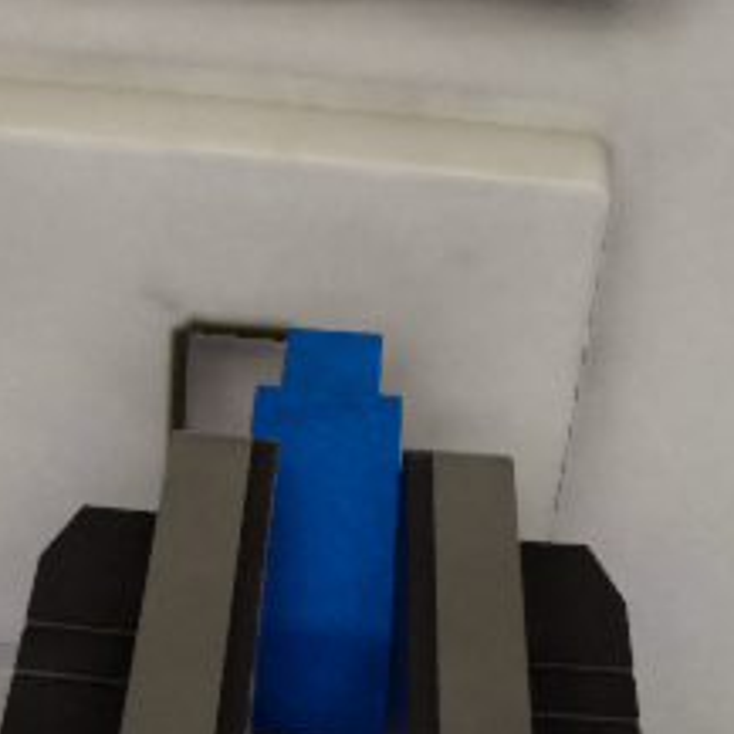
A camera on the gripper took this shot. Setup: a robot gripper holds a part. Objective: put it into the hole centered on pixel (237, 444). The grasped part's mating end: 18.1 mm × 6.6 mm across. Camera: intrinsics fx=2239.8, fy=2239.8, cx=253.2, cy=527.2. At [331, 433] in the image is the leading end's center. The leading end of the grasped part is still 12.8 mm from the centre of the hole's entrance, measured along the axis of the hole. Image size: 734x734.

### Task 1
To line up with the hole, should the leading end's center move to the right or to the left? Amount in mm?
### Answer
7 mm left

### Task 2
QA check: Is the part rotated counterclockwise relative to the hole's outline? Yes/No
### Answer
Yes

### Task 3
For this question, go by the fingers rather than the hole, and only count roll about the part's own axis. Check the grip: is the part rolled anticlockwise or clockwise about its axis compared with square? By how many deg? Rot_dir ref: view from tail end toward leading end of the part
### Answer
3° anticlockwise

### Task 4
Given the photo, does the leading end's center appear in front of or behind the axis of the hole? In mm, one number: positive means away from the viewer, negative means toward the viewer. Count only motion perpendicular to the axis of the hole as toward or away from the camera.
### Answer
-12
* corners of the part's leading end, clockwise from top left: [287, 326], [382, 330], [373, 532], [284, 528]
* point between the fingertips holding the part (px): [325, 622]
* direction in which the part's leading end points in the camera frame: [0.07, -0.64, 0.76]
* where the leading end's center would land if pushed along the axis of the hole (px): [339, 328]
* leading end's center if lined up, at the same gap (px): [223, 551]
